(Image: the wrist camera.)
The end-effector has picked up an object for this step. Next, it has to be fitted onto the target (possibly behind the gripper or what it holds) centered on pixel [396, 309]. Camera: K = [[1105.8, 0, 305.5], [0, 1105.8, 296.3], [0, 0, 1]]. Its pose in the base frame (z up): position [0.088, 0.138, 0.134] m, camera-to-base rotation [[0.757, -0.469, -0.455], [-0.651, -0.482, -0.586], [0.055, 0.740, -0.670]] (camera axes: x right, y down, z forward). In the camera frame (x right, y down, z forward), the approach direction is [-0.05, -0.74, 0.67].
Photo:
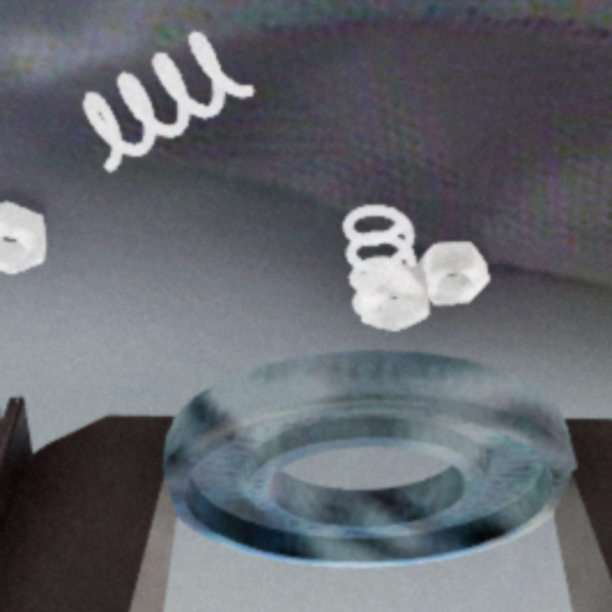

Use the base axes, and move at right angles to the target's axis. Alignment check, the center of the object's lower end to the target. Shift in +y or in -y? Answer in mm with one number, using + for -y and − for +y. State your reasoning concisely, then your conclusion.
Move right ≈ 6.2 mm, along [0.84, -0.55, 0.00]
Move away from the camera ≈ 1.9 mm, along [-0.55, -0.84, 0.00]
y: 6.2 × -0.55 + 1.9 × -0.84 = -5.0 mm
Answer: 5.0
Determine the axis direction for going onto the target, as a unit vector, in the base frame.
[0.00, 0.00, -1.00]
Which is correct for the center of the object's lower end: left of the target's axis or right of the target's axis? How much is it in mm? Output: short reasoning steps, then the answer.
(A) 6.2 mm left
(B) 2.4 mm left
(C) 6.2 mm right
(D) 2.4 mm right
Leading end at [365, 450], target at [396, 309]
Gap along the axis ≈ 23.1 mm
Pushed straight on, it lands at [349, 305]
Its miss has a component of 46.4 px left
Scale that way ≈ 7.53 px/mm
Offset = 46.4 / 7.53 = 6.2 mm
Answer: A
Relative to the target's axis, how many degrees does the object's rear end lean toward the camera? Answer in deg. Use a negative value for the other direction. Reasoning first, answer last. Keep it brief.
If it were straight, the object would be seen about 56° from end-on
It's seen about 65° from end-on
Its rear end leans 65 - 56 = 9° away from the camera, so its leading end points toward the camera
Answer: -9
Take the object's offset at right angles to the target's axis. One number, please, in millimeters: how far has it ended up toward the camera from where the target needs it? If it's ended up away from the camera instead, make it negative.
+1.9 mm
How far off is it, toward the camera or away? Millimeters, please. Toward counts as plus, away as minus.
+1.9 mm
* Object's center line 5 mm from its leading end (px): [367, 490]
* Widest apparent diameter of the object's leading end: 402 px
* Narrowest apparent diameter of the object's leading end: 174 px
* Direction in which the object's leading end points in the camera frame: [0.00, -0.84, 0.55]
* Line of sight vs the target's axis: 49°
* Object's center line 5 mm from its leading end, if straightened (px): [369, 486]
